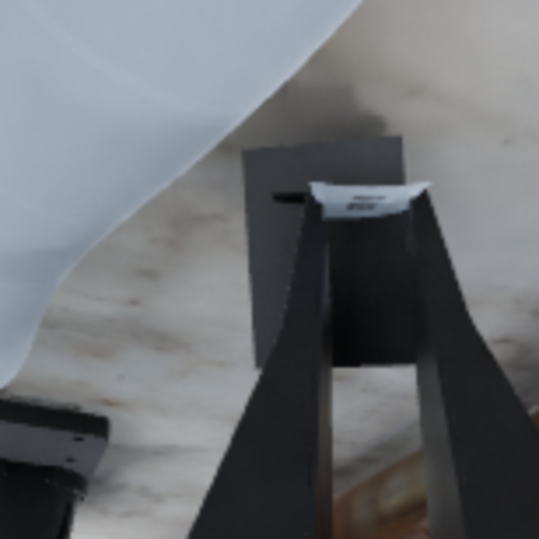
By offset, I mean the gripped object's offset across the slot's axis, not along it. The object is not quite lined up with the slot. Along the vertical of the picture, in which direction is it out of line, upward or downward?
Downward

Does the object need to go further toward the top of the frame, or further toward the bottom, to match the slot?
Further toward the top

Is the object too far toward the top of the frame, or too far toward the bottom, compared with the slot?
Too far toward the bottom

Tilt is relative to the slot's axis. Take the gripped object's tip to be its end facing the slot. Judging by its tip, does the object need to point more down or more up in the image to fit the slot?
up

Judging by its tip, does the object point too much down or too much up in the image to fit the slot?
down

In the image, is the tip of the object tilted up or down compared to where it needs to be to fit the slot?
down

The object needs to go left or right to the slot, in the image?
Left

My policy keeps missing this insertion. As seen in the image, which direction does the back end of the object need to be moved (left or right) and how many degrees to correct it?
Left, 7.9 degrees
